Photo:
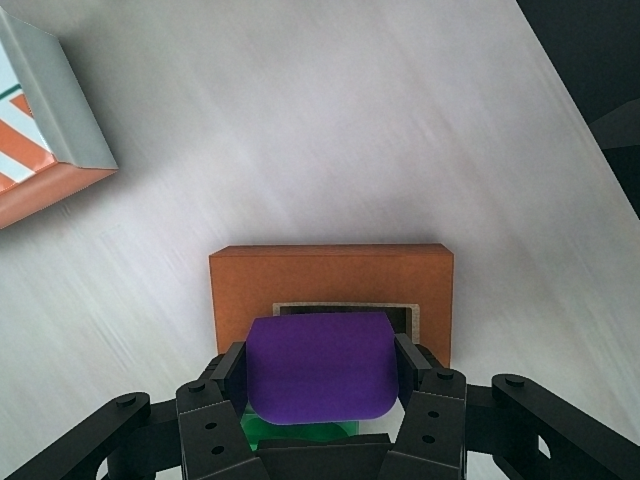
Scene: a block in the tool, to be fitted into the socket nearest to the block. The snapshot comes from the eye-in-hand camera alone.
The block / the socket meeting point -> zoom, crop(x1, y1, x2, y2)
crop(180, 150, 510, 480)
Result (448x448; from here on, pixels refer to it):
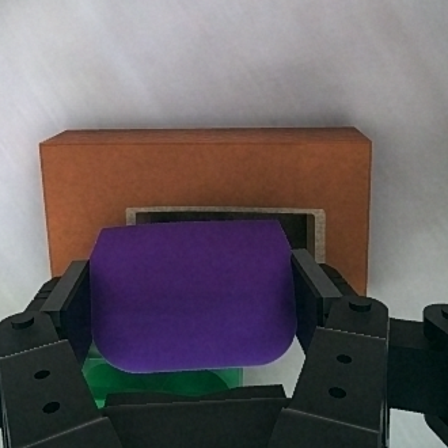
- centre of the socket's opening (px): [223, 254]
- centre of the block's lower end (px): [191, 260]
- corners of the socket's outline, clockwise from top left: [134, 210], [315, 212], [314, 300], [139, 293]
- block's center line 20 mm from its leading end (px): [193, 294]
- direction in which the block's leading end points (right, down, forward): [-0.02, -0.24, 0.97]
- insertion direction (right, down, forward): [0.13, -0.17, 0.98]
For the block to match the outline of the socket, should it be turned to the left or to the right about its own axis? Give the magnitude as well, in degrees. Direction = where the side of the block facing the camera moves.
0°
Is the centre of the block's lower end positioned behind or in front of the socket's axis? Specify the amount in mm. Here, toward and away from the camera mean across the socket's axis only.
2 mm behind
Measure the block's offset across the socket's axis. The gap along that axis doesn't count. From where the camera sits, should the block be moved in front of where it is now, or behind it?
in front
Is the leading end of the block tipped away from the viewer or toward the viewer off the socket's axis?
toward
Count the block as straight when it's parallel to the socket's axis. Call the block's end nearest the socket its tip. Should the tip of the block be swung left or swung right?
It should be swung right.
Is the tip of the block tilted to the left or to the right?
The tip is tilted to the left.
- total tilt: 9°
